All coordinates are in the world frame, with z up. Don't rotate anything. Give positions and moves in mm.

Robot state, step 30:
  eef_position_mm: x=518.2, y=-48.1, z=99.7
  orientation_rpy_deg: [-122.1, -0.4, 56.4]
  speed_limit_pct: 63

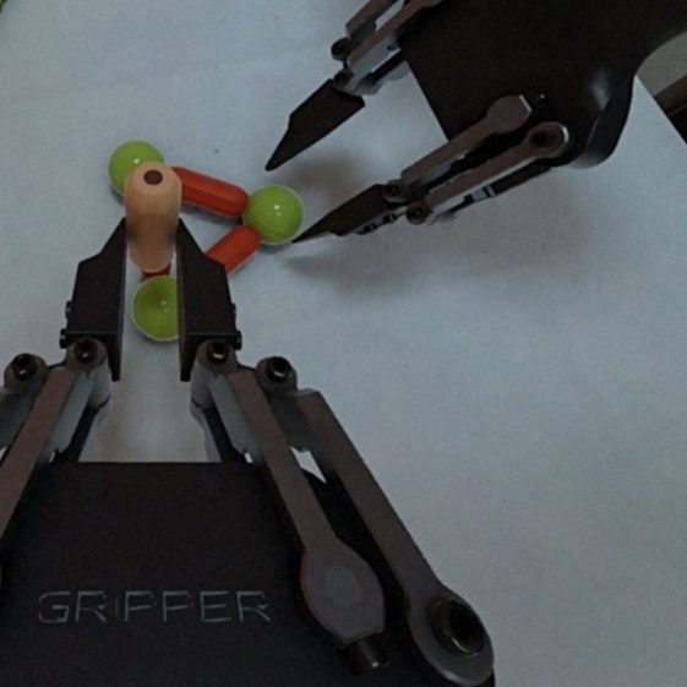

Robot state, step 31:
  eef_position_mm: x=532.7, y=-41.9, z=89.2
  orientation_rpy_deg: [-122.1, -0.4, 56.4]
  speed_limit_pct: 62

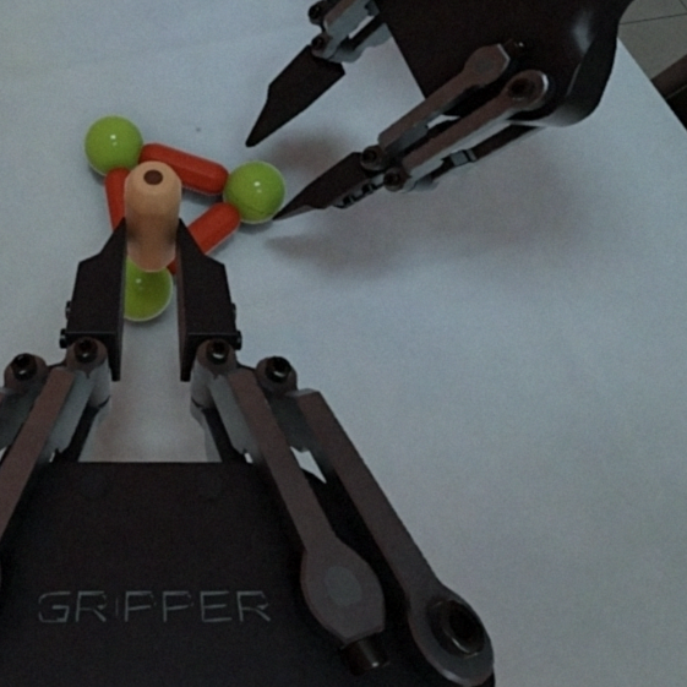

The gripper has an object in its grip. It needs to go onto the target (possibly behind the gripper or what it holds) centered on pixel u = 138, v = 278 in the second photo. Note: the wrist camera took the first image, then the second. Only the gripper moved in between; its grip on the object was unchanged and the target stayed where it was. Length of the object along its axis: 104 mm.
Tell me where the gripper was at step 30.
x=518.2, y=-48.1, z=99.7

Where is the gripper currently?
x=532.7, y=-41.9, z=89.2

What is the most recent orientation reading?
[-122.1, -0.4, 56.4]
